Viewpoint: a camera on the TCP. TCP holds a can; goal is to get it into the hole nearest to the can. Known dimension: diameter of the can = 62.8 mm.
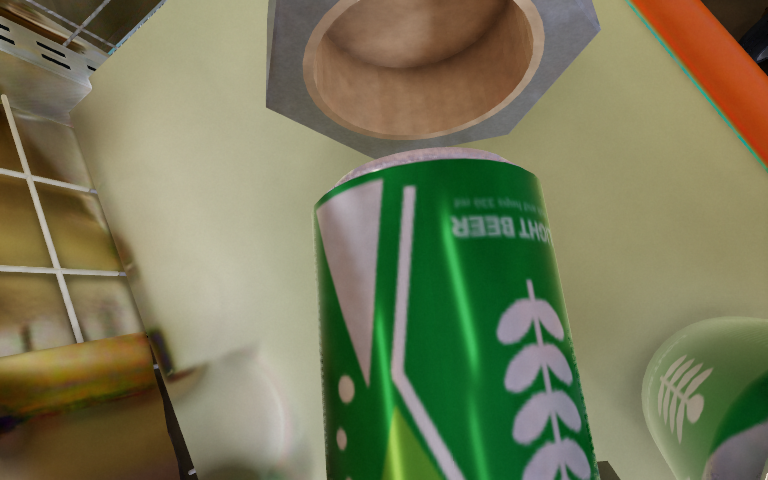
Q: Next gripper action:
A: Tilt the can's rear end 6.3° nearer to the camera, pivoting on its leading end. Move the can 4.4 mm to the right and 5.1 mm nearer to the camera. Then guide it straight in.
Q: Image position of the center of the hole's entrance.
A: (422, 72)
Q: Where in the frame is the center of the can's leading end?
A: (422, 186)
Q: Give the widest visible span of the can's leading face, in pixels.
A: 187 px
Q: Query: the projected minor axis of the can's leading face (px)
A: 70 px
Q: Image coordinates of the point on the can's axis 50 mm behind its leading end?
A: (445, 368)
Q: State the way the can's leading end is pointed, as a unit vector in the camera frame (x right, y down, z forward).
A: [-0.10, -0.96, 0.27]
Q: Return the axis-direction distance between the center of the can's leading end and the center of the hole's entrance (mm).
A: 35.4 mm
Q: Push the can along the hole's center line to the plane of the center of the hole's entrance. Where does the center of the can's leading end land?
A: (409, 86)
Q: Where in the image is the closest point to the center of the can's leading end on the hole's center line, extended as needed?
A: (436, 175)
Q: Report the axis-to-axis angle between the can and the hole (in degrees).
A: 6.3°
